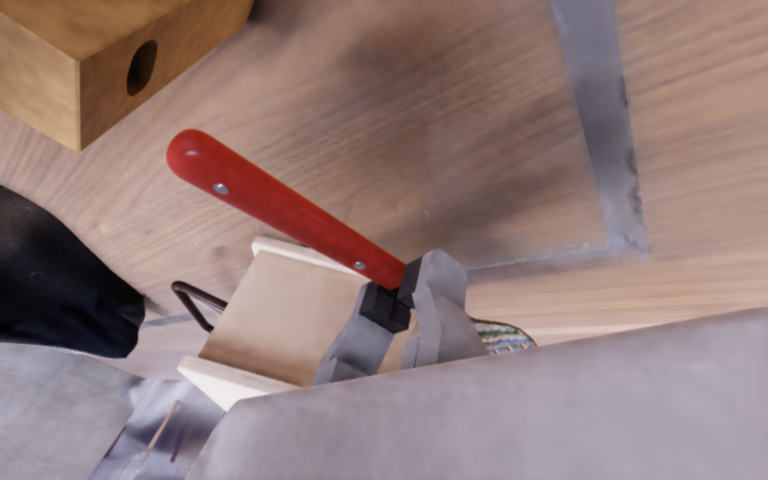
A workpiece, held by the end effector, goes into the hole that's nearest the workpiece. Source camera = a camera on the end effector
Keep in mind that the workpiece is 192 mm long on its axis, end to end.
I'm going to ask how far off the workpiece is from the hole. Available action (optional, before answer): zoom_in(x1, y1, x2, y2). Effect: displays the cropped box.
zoom_in(0, 0, 450, 450)
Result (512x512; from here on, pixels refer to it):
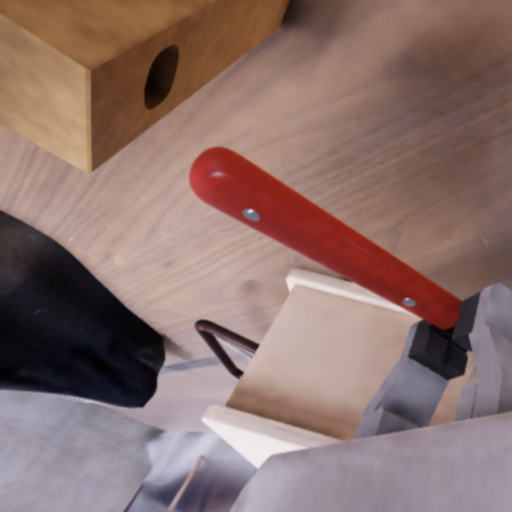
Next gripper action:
Tilt the workpiece's back end 4° towards the camera, pivoting on its leading end. Shift the workpiece 12 mm up in the image and 6 mm away from the camera. Then guide it straight in.
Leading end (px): (194, 162)
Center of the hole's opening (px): (161, 78)
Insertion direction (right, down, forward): [-0.77, -0.52, -0.36]
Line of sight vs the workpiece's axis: 81°
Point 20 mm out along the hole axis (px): (240, 132)
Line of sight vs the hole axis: 71°
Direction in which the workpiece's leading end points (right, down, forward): [-0.76, -0.50, -0.42]
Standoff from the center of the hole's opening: 17 mm
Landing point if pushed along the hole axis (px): (120, 116)
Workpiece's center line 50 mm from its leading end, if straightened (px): (368, 271)
